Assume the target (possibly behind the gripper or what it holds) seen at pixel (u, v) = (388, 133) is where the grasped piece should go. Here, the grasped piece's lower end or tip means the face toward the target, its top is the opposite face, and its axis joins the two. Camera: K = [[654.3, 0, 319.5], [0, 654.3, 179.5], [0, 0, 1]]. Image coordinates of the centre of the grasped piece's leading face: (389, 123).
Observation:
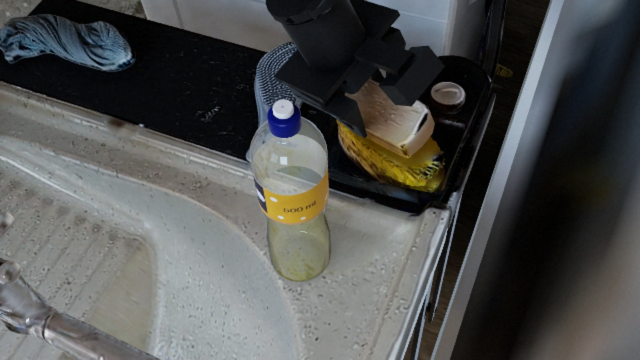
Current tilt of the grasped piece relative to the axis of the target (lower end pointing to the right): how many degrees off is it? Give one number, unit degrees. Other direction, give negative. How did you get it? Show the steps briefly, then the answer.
Lower end at (389, 123)
30 mm back along its center line: (381, 106)
If it were straight, that would be at (390, 103)
The difference has a component of 8.5 px to the left
At about 1.08 px/mm, that's 8.5 / 1.08 = 7.9 mm
Its top leans asin(7.9 / 30) = 15° that way, so its lower end points to the right
So: 15

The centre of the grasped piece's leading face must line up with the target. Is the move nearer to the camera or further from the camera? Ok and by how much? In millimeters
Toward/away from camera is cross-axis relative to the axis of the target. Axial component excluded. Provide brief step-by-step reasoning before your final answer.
Lower end at (389, 123), target at (388, 133)
Gap along the axis ≈ 16.8 mm
Pushed straight on, it lands at (388, 134)
Its miss has a component of 1.0 px nearer to the camera
Scale that way ≈ 0.79 px/mm
Offset = 1.0 / 0.79 = 1.3 mm
So: 1.3 mm further

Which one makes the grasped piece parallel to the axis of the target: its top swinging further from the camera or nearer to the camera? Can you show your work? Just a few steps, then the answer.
Lower end at (389, 123)
30 mm back along its center line: (381, 106)
If it were straight, that would be at (390, 103)
The difference has a component of 2.5 px nearer to the camera
At about 0.81 px/mm, that's 2.5 / 0.81 = 3.1 mm
Its top leans asin(3.1 / 30) = 6° that way, so its lower end points further from the camera
So: further

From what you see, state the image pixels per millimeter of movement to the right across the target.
1.0

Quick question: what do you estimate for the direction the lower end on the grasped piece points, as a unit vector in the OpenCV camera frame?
[0.32, 0.47, 0.82]
